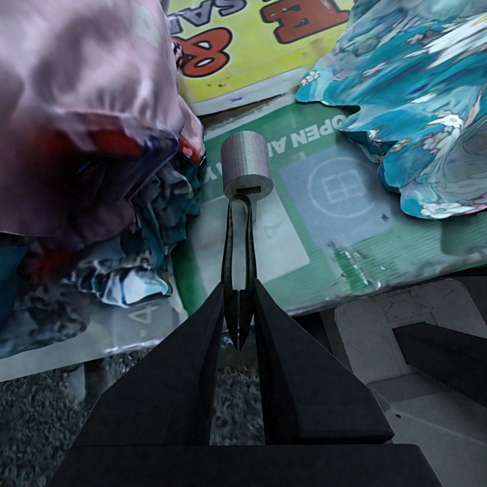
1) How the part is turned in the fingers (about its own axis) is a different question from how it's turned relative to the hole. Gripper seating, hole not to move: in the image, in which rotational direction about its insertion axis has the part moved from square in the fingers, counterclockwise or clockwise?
Clockwise
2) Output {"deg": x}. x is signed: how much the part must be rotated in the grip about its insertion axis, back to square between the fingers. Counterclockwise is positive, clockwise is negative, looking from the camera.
{"deg": 10}
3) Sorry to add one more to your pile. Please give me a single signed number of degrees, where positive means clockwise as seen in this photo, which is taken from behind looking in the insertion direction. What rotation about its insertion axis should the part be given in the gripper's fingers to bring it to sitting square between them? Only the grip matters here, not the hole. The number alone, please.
-10
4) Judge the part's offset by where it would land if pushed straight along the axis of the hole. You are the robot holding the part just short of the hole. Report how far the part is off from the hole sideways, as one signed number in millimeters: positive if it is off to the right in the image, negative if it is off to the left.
-7.1 mm
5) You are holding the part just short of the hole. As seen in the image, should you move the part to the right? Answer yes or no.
Yes
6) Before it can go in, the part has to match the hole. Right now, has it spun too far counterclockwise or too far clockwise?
clockwise
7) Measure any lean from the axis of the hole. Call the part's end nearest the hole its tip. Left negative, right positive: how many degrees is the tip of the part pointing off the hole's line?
5°
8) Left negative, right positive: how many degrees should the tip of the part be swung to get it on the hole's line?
-5°
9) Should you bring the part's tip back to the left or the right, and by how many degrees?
The left, 5°
